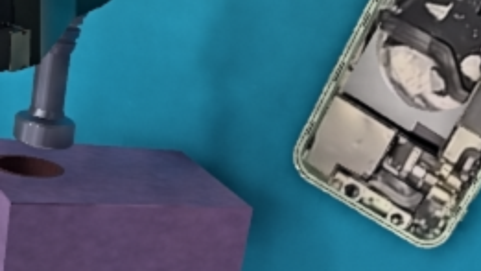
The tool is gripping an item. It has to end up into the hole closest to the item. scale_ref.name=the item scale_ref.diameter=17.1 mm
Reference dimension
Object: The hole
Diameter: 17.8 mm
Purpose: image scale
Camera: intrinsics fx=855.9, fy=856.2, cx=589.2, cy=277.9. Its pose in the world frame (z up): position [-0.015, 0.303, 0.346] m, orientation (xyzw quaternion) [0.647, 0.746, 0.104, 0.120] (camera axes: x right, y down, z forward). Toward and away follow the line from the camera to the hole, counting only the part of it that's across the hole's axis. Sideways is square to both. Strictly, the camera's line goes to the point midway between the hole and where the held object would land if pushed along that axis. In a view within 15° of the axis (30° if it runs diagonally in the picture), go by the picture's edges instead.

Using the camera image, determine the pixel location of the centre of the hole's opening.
[26, 166]
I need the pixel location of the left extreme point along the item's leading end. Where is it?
[12, 136]
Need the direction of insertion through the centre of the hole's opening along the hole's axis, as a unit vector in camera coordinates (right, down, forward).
[-0.31, 0.90, 0.31]
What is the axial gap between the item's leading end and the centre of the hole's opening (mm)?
9 mm
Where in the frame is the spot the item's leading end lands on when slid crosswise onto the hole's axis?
[29, 139]
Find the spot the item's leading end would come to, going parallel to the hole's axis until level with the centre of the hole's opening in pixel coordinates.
[40, 168]
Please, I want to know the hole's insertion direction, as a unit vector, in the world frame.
[0.98, -0.18, 0.00]
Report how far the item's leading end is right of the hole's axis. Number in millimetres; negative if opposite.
4
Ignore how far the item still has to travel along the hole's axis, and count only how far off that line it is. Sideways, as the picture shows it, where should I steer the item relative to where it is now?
Further left
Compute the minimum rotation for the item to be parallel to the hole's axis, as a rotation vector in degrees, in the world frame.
[0, 0, 0]
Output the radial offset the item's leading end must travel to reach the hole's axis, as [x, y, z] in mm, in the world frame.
[-0.6, -3.2, 2.0]
